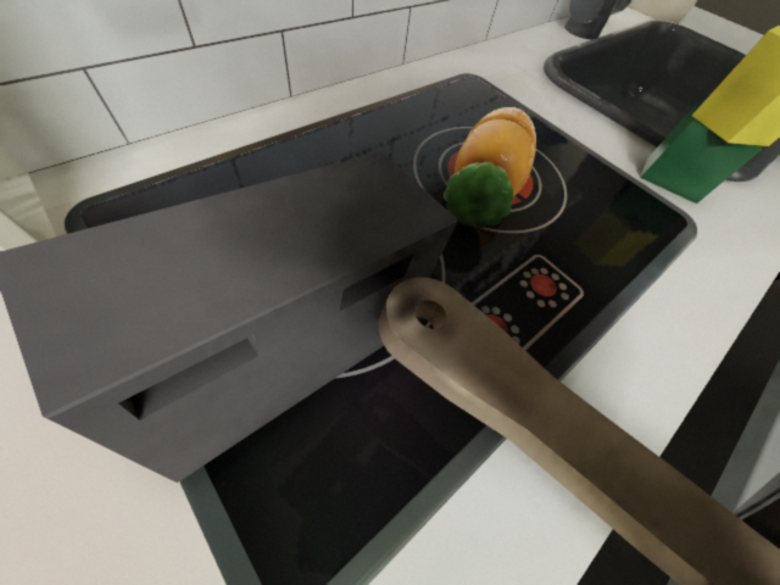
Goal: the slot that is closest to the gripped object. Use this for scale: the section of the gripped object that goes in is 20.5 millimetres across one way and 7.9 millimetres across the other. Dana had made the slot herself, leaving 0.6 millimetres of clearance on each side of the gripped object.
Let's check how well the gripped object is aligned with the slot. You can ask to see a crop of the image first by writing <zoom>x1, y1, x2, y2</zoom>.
<zoom>290, 115, 760, 585</zoom>
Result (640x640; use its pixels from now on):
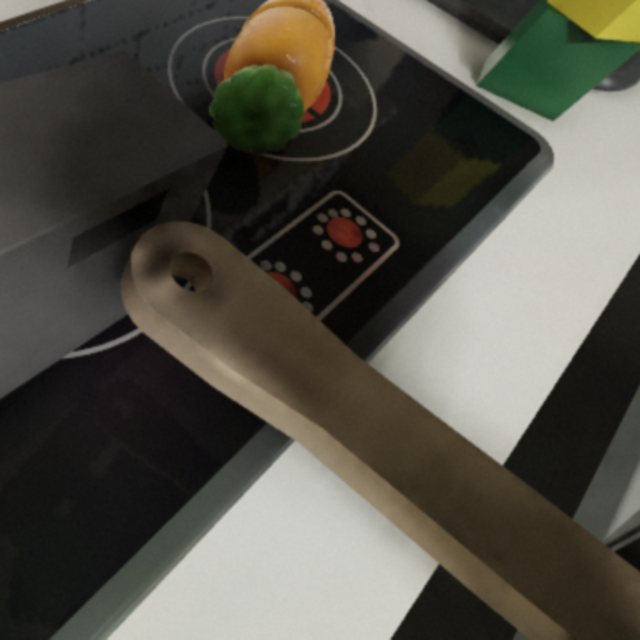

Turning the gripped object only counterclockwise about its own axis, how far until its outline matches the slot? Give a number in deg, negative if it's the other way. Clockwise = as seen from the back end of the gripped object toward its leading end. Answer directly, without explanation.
-1

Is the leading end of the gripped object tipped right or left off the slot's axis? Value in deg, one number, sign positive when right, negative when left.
-8

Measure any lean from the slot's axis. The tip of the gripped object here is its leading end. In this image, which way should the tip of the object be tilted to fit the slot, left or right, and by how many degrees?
Right, 8 degrees

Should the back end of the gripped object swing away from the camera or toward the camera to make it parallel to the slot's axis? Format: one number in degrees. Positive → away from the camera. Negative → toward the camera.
-8

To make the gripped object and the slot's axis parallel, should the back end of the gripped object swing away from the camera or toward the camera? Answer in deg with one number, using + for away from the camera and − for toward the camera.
-8

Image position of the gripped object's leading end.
(138, 245)

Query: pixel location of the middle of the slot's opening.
(119, 227)

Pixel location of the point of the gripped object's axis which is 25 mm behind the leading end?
(254, 340)

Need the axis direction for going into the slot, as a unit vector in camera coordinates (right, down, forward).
[-0.63, -0.70, 0.34]

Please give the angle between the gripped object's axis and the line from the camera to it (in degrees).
79

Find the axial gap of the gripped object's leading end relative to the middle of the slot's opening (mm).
5

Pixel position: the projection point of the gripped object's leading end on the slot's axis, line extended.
(137, 247)

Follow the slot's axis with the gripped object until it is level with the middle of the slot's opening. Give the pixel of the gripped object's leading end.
(120, 225)
